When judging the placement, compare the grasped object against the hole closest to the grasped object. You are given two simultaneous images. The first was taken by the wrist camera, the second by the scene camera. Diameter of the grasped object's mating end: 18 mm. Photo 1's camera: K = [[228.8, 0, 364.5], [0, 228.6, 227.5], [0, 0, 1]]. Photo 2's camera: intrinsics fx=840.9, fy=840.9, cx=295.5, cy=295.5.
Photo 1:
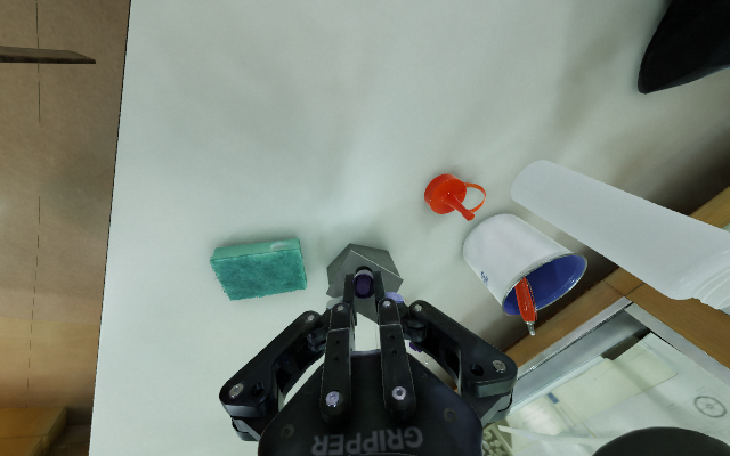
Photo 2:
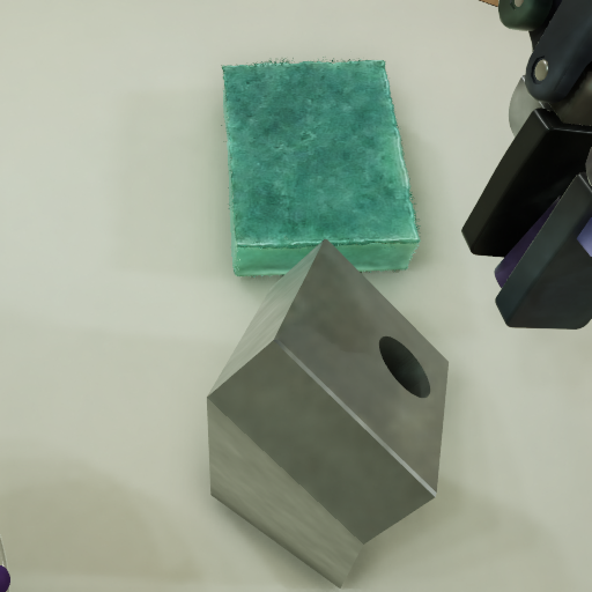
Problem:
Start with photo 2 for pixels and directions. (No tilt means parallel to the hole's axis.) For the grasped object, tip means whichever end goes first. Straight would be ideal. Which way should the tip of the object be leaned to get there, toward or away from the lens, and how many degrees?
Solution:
Toward the lens, 5.3°

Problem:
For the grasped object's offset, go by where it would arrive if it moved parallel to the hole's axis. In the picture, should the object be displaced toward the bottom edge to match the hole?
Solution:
No

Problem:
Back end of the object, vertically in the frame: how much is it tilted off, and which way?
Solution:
5.2°, up

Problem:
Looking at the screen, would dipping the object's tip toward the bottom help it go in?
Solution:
No

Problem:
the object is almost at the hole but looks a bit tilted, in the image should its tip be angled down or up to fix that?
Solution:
its tip should be angled up.
